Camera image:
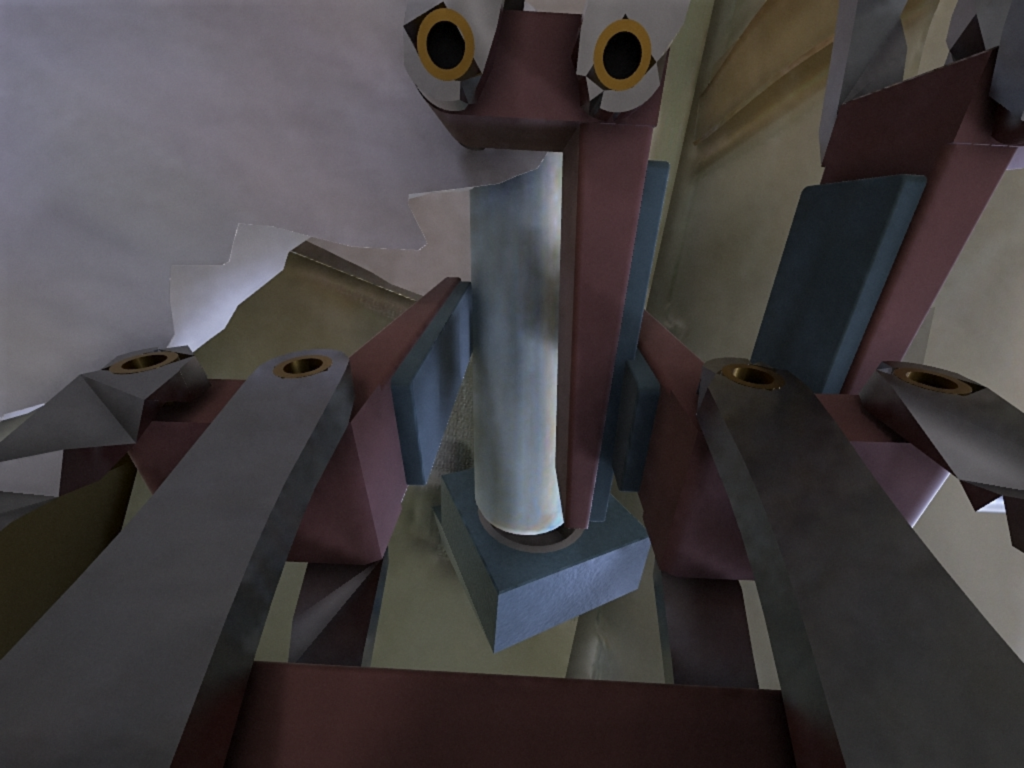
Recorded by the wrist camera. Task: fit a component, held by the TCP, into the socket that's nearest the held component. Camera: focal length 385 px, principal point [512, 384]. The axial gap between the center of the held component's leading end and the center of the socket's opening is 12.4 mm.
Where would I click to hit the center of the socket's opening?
[532, 509]
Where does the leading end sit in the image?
[525, 500]
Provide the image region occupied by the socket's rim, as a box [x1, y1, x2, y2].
[485, 479, 578, 546]
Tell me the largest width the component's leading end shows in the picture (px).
97
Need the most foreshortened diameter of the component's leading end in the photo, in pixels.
64
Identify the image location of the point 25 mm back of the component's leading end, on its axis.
[526, 440]
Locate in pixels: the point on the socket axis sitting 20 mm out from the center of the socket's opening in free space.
[536, 467]
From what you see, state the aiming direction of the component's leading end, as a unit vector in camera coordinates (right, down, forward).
[0.01, 0.92, 0.39]
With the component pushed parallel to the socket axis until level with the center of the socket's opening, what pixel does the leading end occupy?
[523, 526]
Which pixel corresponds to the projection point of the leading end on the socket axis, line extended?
[534, 483]
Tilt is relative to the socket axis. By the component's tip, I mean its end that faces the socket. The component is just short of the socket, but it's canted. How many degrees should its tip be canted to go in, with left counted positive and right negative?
+4°
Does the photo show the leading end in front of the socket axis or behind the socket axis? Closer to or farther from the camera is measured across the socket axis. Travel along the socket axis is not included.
In front
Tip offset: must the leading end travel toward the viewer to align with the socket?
No
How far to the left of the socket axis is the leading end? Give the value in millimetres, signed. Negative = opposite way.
2.6
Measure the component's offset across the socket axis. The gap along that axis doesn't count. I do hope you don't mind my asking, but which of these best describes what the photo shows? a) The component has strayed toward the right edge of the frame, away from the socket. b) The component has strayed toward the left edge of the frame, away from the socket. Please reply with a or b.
b
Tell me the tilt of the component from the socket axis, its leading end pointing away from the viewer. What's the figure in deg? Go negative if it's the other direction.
-1
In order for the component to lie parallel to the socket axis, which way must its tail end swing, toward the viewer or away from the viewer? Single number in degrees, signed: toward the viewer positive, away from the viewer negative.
1
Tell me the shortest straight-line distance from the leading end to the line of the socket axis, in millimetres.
10.3
